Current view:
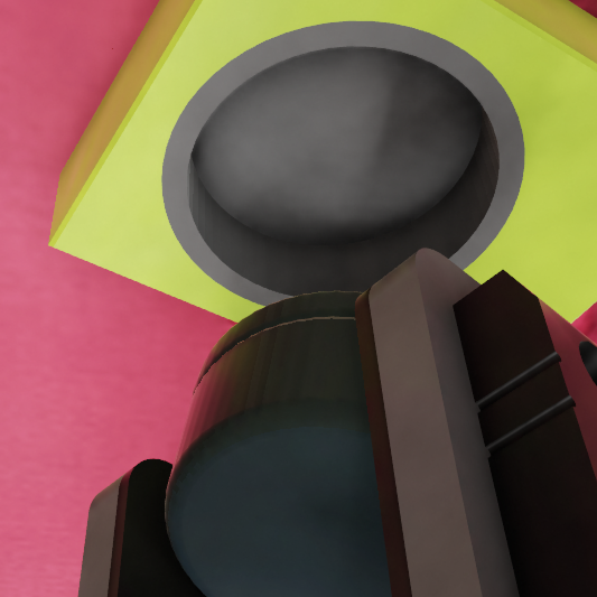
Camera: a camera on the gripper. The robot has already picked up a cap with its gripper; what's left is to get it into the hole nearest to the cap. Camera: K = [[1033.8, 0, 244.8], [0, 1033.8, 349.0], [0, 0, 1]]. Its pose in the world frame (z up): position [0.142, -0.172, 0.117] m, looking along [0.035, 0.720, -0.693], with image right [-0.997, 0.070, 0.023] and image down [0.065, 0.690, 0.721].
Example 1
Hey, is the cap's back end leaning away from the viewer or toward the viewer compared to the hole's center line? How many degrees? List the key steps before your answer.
Leading end at (348, 420)
10 mm back along its center line: (339, 488)
If it were straight, that would be at (358, 501)
The difference has a component of 12.4 px toward the viewer
At about 6.24 px/mm, that's 12.4 / 6.24 = 2.0 mm
Its back end leans asin(2.0 / 10) = 12° that way, so its leading end points away from the viewer
So: toward, 12°

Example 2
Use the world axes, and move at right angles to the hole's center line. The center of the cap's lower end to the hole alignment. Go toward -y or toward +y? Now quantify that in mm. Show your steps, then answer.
Move to the right ≈ 2.6 mm, along [-1.00, -0.09, 0.00]
Move away from the viewer ≈ -7.7 mm, along [-0.09, 1.00, 0.00]
y: 2.6 × -0.09 + -7.7 × 1.0 = -7.9 mm
So: -y, 7.9 mm

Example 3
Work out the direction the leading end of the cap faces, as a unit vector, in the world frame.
[-0.18, 0.18, -0.97]

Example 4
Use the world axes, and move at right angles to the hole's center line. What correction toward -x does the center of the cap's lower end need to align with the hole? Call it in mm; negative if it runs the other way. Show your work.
Move to the right ≈ 2.6 mm, along [-1.00, -0.09, 0.00]
Move away from the viewer ≈ -7.7 mm, along [-0.09, 1.00, 0.00]
x: 2.6 × -1.0 + -7.7 × -0.09 = -1.9 mm
So: 1.9

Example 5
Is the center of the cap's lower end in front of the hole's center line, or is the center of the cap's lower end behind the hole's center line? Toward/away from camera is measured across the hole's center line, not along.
behind

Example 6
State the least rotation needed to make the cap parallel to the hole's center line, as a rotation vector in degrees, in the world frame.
[-11, -10, 0]
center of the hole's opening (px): (342, 186)
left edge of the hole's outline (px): (189, 209)
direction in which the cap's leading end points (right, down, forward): [0.17, -0.58, 0.79]
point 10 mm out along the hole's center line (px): (350, 243)
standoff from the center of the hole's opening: 28.1 mm
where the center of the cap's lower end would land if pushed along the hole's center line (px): (327, 240)
